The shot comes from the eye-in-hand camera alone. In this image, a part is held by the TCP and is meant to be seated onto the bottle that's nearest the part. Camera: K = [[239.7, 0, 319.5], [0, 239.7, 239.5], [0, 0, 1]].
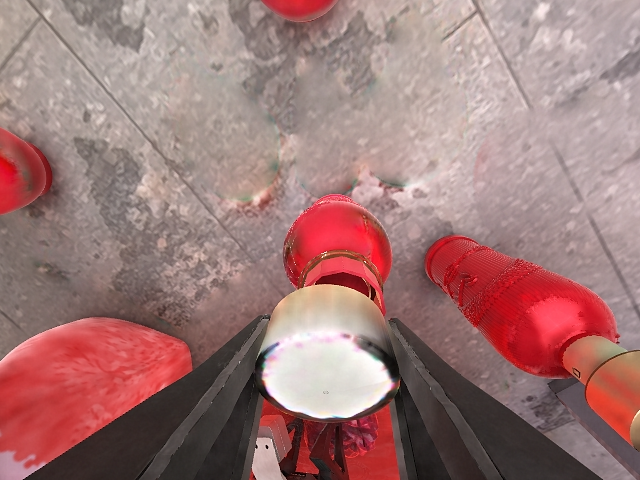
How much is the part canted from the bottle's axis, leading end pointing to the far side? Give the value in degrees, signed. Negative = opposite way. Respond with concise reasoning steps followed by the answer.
Leading end at (327,329)
20 mm back along its center line: (325,377)
If it were straight, that would be at (325,367)
The difference has a component of 11.7 px to the far side
At about 2.59 px/mm, that's 11.7 / 2.59 = 4.5 mm
Its tail end leans asin(4.5 / 20) = 13° that way, so its leading end points to the near side
Answer: -13
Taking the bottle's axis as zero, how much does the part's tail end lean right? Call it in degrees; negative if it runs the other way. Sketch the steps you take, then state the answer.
Leading end at (327,329)
20 mm back along its center line: (325,377)
If it were straight, that would be at (325,367)
The difference has a component of 0.6 px left
At about 3.1 px/mm, that's 0.6 / 3.1 = 0.2 mm
Its tail end leans asin(0.2 / 20) = 1° that way, so its leading end points right
Answer: -1
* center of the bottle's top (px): (341,310)
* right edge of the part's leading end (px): (385,329)
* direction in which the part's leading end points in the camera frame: [0.05, -0.46, 0.89]
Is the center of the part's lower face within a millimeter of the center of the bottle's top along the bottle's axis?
no
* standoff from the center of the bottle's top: 14.9 mm
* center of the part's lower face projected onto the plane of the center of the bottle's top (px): (327,309)
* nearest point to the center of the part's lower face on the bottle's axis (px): (343,330)
